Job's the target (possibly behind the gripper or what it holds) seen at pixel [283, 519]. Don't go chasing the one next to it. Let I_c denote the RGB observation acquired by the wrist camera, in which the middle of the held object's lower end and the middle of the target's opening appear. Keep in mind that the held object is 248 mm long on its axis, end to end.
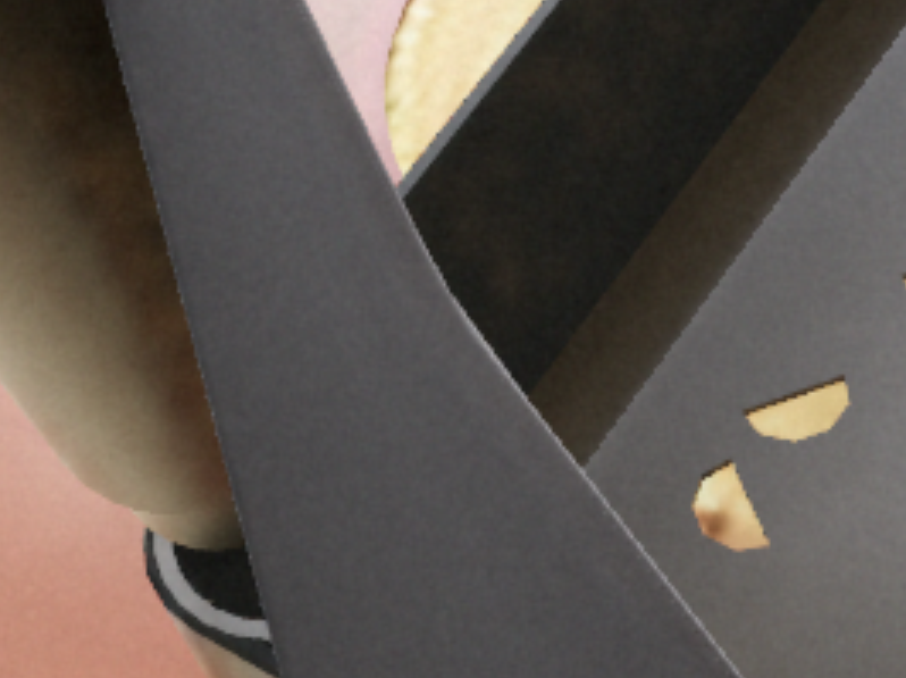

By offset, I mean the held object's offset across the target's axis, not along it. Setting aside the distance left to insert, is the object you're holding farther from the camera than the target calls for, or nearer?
Farther
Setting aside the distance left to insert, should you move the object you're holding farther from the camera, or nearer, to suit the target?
Nearer
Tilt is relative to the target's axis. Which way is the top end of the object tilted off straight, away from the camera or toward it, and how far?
Toward the camera, 19.2 degrees
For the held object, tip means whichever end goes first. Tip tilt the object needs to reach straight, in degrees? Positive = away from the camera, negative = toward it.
-19.2°
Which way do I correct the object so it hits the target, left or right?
right
